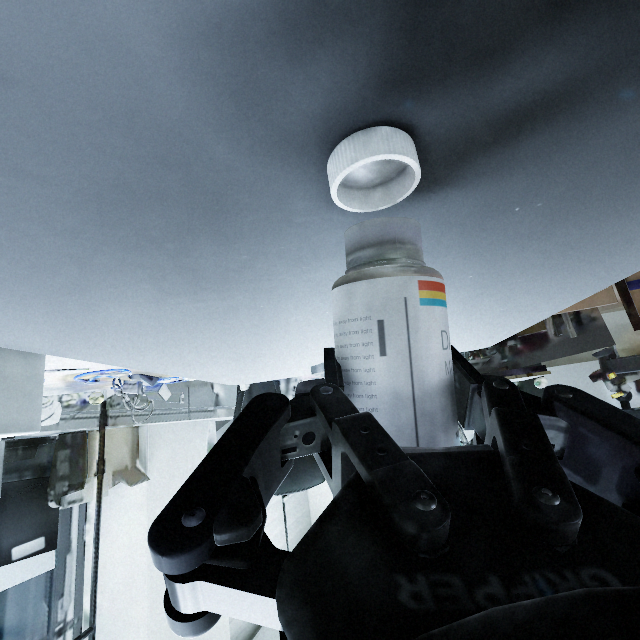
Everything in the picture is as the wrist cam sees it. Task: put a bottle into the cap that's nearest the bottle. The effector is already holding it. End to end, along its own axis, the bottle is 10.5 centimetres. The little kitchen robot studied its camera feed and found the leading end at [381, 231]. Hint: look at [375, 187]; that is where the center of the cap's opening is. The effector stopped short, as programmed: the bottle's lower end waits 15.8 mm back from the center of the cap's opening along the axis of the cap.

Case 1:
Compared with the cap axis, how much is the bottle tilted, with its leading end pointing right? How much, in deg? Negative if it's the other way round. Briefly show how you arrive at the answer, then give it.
Leading end at [381, 231]
50 mm back along its center line: [390, 339]
If it were straight, that would be at [402, 336]
The difference has a component of 13.0 px left
At about 2.33 px/mm, that's 13.0 / 2.33 = 5.6 mm
Its rear end leans asin(5.6 / 50) = 6° that way, so its leading end points right
Answer: +6

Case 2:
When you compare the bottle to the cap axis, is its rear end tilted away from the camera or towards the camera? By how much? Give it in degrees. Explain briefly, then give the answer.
If it were straight, the bottle would be seen about 63° from end-on
It's seen about 71° from end-on
Its rear end leans 71 - 63 = 8° away from the camera, so its leading end points towards the camera
Answer: away, 8 degrees

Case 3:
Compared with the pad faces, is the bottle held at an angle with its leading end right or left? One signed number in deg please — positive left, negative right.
+2

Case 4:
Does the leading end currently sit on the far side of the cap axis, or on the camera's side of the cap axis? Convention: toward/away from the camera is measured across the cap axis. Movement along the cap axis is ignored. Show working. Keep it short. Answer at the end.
Leading end at [381, 231], cap at [375, 187]
Gap along the axis ≈ 15.8 mm
Pushed straight in, it lands at [375, 201]
Its miss has a component of 14.3 px away from the camera
Scale that way ≈ 1.24 px/mm
Offset = 14.3 / 1.24 = 11.5 mm
Answer: far side
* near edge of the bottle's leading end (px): [378, 217]
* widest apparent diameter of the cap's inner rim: 82 px
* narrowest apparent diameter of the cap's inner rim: 47 px
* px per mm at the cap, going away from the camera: 1.3
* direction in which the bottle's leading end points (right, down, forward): [-0.06, -0.99, 0.10]
